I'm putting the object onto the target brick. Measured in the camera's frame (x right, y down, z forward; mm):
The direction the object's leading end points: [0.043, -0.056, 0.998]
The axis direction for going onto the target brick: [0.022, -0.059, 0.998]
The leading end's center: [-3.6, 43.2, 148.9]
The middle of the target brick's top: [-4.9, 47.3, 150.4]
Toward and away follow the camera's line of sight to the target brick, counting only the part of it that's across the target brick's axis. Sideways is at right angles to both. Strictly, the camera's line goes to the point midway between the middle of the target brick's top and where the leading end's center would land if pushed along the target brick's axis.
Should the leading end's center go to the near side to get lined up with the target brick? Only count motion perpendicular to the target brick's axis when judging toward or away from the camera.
No
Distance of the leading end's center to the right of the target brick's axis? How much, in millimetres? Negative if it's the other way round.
+1
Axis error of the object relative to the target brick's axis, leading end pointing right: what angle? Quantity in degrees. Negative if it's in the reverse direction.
+1
